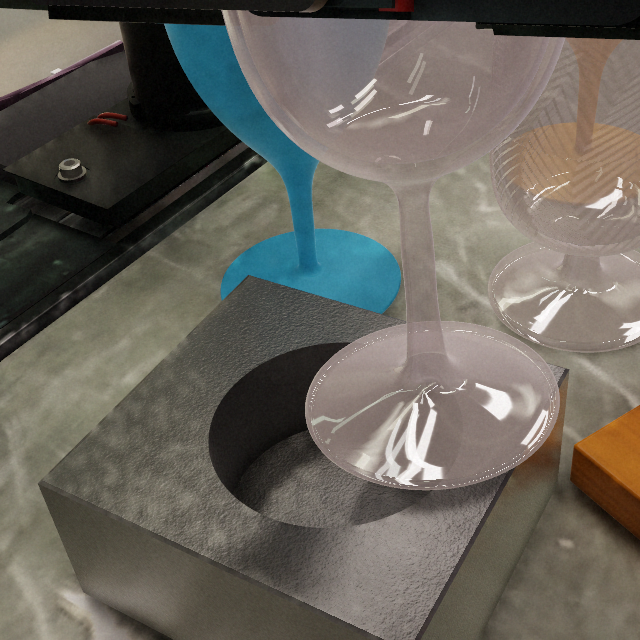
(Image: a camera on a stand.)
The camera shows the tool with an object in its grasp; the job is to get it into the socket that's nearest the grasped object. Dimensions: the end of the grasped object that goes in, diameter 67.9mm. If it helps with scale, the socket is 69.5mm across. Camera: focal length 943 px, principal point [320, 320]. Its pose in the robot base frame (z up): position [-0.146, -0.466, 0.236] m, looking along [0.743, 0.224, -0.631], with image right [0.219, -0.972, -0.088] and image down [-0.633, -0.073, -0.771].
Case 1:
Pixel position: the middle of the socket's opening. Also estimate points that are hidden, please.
[334, 425]
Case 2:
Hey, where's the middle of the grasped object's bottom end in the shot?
[430, 401]
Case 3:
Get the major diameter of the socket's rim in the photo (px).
255
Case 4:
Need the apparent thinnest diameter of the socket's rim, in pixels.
183
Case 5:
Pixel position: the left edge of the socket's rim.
[208, 433]
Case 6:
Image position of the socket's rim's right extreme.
[462, 418]
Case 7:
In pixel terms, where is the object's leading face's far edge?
[421, 328]
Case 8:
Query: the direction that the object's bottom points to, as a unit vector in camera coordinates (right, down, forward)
[0.13, 0.81, 0.57]
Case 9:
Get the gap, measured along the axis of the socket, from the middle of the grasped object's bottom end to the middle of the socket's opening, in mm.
4.9
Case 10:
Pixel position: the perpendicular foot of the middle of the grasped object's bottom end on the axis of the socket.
[333, 413]
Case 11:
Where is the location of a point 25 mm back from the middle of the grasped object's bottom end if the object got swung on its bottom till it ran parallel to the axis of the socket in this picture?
[428, 331]
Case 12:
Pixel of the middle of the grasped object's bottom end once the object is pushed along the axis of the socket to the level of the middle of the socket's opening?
[430, 414]
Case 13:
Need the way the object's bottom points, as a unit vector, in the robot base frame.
[-0.07, -0.06, -1.00]
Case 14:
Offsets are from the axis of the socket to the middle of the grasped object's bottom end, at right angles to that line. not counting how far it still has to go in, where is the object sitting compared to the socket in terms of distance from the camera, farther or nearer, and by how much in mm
farther, 2.1 mm
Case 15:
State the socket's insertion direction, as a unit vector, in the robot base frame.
[0.00, 0.00, -1.00]
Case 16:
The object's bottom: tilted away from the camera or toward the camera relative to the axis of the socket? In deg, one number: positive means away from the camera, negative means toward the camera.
-4.4
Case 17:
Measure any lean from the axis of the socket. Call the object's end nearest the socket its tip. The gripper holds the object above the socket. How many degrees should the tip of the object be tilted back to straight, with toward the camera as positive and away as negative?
-4.4°
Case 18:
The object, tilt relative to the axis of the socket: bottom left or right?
Right
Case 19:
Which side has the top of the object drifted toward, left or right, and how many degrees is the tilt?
Left, 2.4°
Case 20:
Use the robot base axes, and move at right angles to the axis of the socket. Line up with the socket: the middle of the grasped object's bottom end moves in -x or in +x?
-x
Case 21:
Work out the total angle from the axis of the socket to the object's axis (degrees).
5.0
